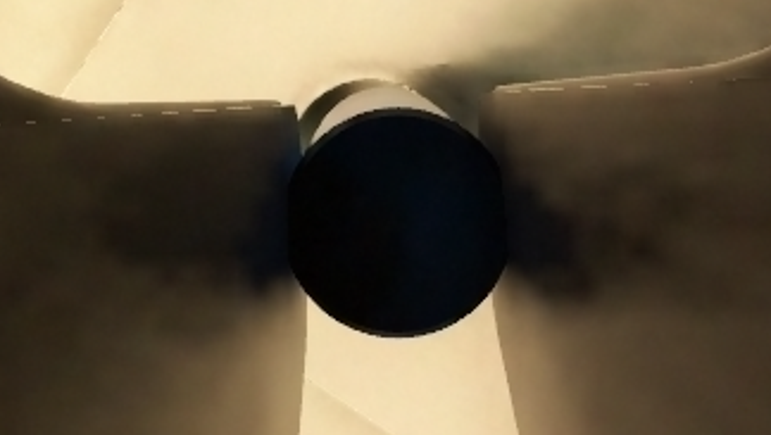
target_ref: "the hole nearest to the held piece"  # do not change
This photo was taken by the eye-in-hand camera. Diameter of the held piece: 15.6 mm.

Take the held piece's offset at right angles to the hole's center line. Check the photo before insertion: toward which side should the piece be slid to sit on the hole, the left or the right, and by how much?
The left, 2 mm
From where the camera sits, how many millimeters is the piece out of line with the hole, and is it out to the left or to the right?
2 mm, to the right
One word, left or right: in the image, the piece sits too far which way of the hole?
right
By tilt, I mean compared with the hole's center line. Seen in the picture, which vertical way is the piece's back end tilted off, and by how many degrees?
Up, 6°
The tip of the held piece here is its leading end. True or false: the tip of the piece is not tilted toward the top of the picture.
True
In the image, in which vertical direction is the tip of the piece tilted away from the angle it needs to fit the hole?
Down
